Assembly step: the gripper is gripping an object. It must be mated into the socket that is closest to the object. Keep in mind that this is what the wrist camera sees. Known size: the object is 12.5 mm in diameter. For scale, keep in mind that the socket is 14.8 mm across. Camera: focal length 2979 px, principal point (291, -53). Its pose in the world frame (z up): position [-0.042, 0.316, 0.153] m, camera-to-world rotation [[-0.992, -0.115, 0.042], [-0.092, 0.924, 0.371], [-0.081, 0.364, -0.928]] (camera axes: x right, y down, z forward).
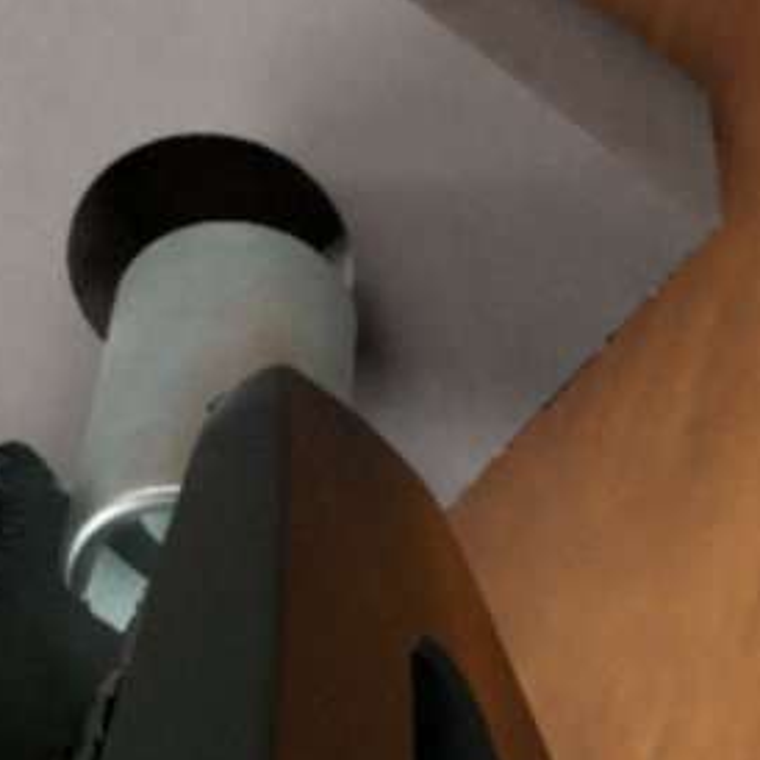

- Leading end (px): (236, 313)
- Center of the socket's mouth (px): (208, 263)
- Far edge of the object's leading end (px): (215, 404)
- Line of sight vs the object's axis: 39°
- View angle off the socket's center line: 28°
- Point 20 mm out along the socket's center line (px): (161, 467)
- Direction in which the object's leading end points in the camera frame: [0.09, -0.51, 0.85]
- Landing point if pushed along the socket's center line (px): (240, 296)
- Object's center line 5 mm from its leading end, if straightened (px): (226, 361)
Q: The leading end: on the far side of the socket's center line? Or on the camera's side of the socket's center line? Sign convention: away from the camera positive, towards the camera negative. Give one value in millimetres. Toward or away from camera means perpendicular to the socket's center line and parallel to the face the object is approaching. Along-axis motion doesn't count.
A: 1.5
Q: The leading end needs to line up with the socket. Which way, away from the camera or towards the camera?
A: Towards
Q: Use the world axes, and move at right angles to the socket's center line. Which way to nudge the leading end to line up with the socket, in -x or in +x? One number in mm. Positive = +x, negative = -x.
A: 1.8
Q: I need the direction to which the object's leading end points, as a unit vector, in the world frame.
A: [0.01, -0.17, -0.99]
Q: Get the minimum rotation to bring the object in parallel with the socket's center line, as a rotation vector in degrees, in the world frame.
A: [10, 0, 0]
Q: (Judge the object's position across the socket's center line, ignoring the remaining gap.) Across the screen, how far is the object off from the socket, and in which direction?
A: 1.9 mm to the right
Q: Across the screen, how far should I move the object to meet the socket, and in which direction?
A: 1.9 mm to the left
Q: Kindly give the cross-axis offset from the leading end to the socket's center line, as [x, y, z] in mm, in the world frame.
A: [1.8, -1.7, 0.0]
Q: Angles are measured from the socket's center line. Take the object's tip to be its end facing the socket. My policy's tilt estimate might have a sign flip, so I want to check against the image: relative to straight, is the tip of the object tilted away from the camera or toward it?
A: The tip is tilted toward the camera.
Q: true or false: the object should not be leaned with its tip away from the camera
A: false
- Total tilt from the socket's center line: 10°
